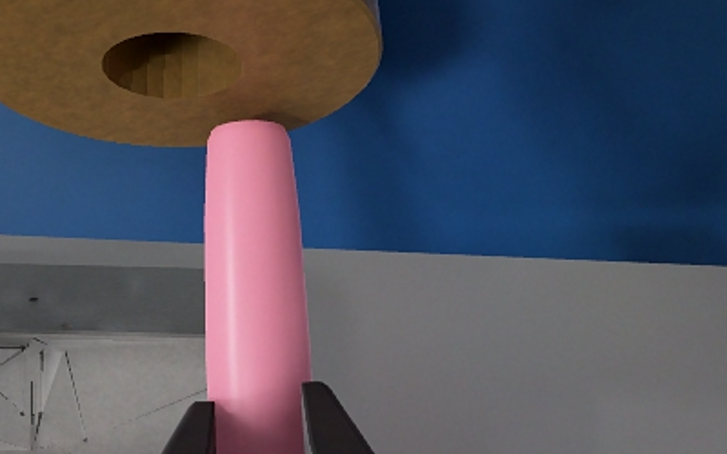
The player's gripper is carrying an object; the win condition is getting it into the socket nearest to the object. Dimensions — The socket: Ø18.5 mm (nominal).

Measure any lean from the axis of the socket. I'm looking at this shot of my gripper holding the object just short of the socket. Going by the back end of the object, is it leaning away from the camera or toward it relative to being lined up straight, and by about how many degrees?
Away from the camera, 7.6°

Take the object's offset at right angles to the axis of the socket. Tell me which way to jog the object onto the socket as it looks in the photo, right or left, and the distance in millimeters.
Left, 10 millimeters

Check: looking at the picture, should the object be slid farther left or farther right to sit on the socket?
Farther left

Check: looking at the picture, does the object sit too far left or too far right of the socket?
Too far right

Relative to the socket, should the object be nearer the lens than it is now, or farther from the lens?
Nearer
